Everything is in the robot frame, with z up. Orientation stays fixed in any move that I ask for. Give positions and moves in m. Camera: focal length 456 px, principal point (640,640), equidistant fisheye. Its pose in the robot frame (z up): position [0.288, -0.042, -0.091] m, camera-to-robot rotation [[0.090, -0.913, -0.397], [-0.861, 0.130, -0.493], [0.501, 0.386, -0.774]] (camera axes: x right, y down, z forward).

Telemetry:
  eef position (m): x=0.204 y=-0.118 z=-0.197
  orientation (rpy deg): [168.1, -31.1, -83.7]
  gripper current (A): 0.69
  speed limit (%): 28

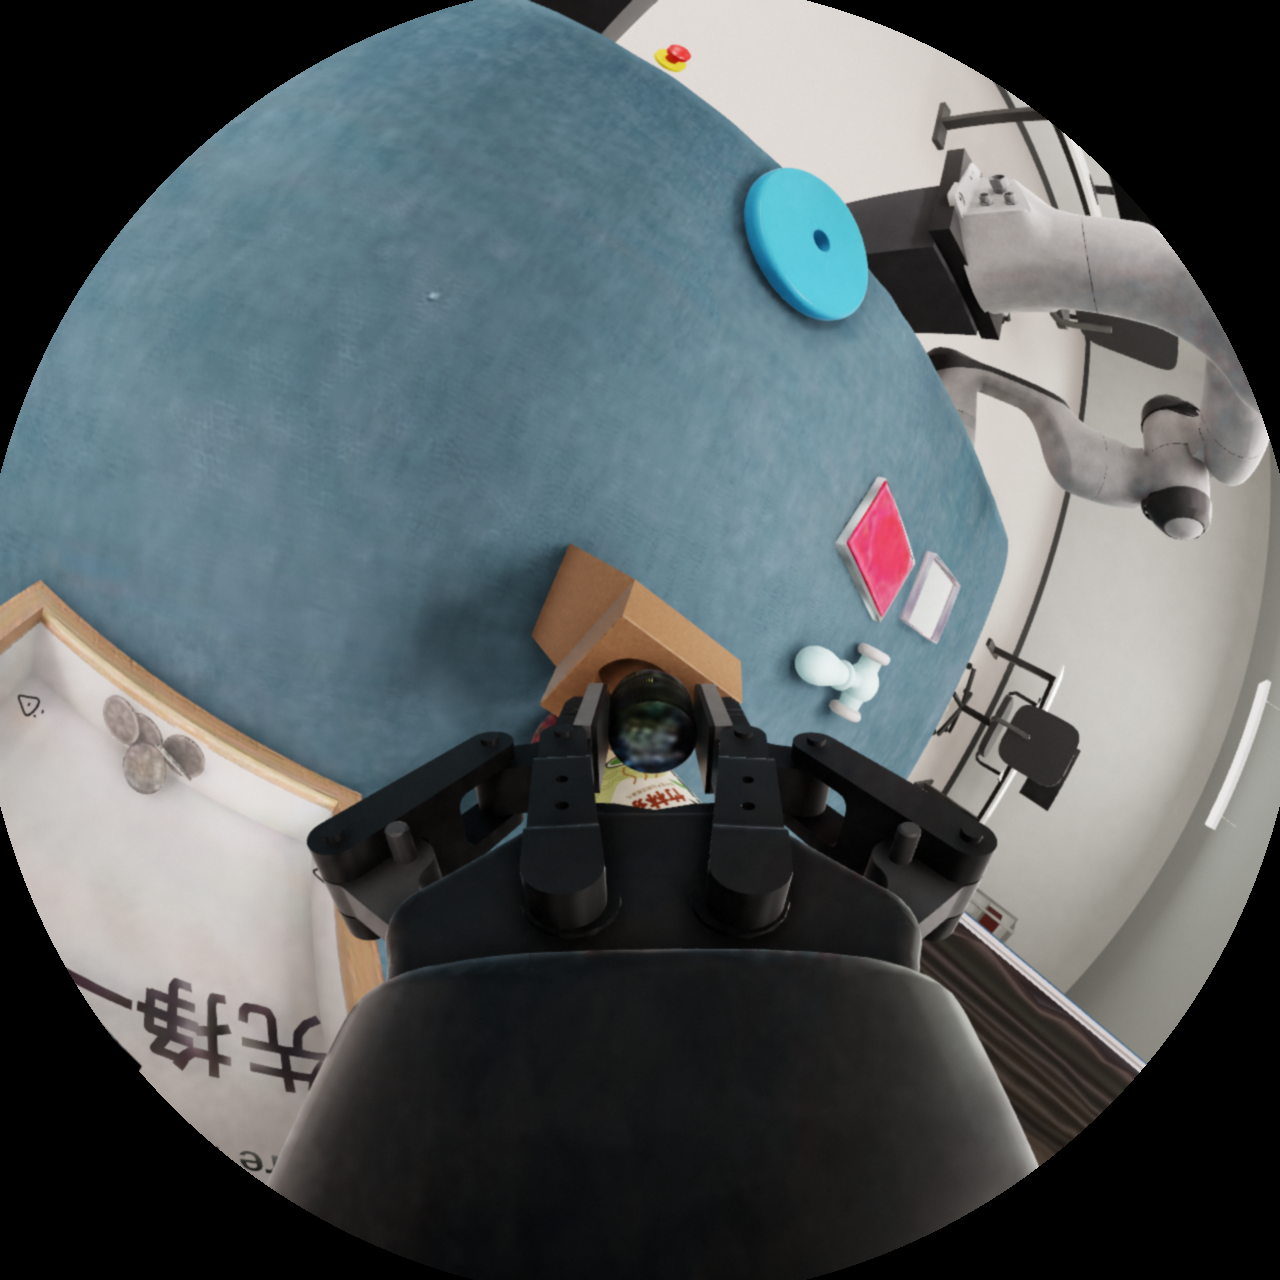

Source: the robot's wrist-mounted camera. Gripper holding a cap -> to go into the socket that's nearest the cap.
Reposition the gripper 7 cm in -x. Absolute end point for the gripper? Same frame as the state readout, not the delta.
x=0.134 y=-0.118 z=-0.197
